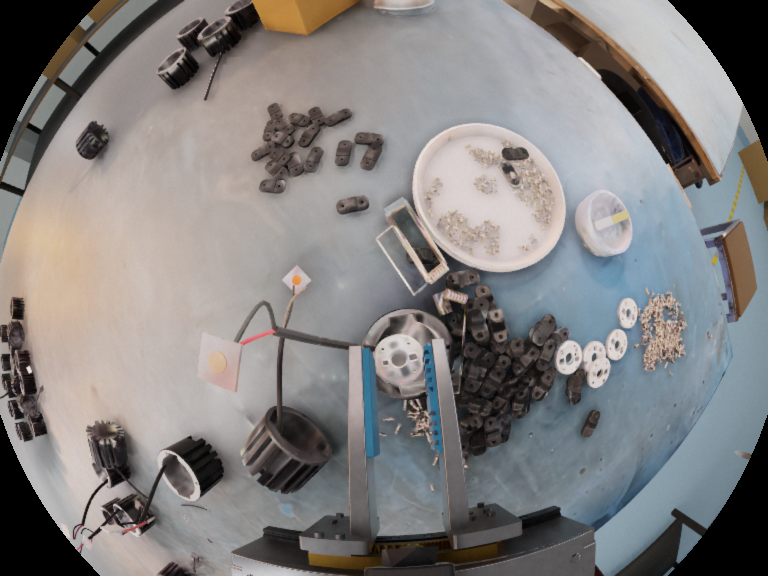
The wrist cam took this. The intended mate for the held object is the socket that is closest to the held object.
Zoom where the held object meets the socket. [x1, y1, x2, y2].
[310, 280, 470, 440]
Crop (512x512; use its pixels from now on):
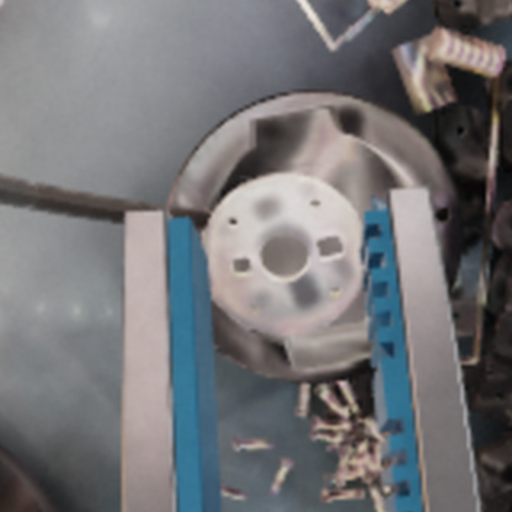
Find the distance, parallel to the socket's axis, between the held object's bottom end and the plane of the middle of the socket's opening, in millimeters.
Unclear when looking along the axis: probably 4 to 20 mm. A side view would settle it.
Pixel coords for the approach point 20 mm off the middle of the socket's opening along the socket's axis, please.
(317, 261)
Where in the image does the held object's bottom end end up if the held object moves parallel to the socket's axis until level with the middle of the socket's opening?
(284, 243)
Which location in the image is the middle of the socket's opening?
(313, 240)
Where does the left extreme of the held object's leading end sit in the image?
(201, 253)
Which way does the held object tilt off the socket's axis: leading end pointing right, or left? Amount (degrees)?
Hard to tell from this view: somewhere between 17° left and 16° right. A closer look or another angle would help.
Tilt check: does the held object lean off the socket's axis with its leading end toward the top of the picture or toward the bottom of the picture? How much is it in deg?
Can't tell exactly from this view: somewhere between 18° up and 15° down. I'd look again from closer, or from another side.
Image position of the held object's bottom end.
(284, 253)
